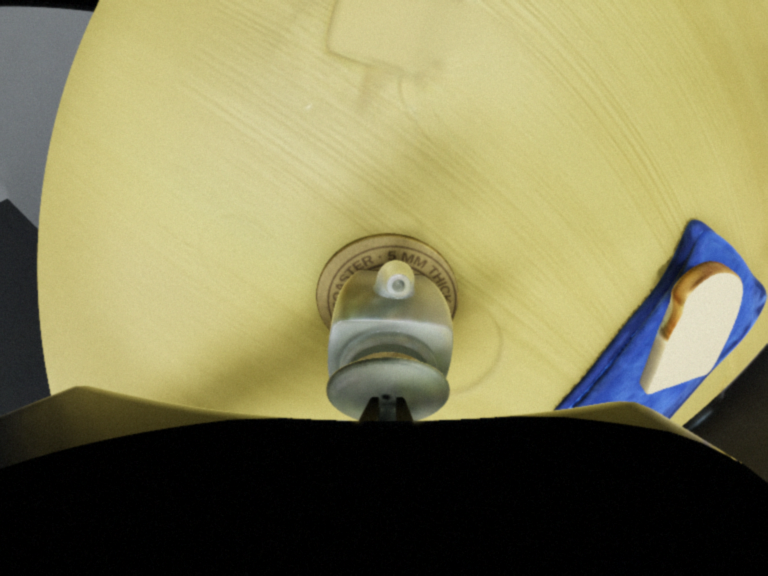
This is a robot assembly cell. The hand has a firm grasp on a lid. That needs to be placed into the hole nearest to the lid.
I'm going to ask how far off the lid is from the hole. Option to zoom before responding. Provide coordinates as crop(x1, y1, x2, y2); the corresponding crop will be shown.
crop(300, 290, 490, 480)
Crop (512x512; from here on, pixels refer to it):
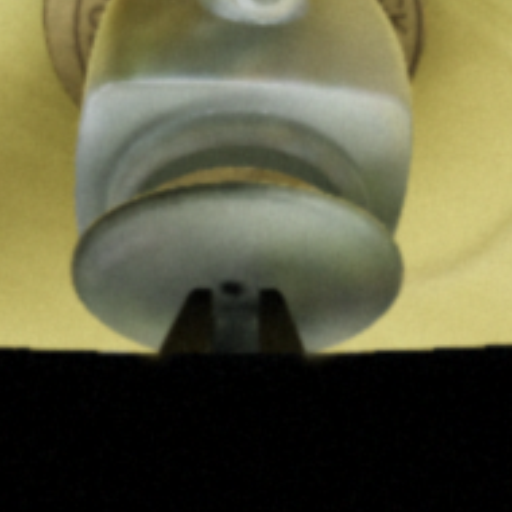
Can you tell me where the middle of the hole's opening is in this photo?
x=239, y=231
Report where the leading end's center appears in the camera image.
x=237, y=229
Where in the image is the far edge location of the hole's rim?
x=238, y=302
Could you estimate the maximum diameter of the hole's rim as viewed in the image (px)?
222 px
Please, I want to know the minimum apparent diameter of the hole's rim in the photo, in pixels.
153 px
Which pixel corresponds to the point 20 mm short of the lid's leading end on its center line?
x=236, y=330
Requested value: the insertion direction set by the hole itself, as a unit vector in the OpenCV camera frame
[0.02, -0.51, 0.86]
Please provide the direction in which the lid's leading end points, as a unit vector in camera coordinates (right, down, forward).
[0.02, -0.66, 0.75]
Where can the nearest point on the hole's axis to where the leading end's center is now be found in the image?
x=239, y=255
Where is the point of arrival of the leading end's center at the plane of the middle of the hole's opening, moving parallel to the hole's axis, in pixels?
x=237, y=206
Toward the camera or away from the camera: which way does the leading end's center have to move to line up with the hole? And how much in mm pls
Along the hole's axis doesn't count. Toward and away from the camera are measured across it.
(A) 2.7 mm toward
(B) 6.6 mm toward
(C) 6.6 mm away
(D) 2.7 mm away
C
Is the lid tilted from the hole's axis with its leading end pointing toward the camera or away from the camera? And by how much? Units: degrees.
toward, 10°
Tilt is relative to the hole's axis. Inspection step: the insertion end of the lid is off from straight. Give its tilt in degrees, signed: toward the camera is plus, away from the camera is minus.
10°
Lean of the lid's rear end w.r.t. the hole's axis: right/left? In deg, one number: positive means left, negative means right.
0
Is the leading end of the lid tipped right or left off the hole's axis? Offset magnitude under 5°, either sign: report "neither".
neither
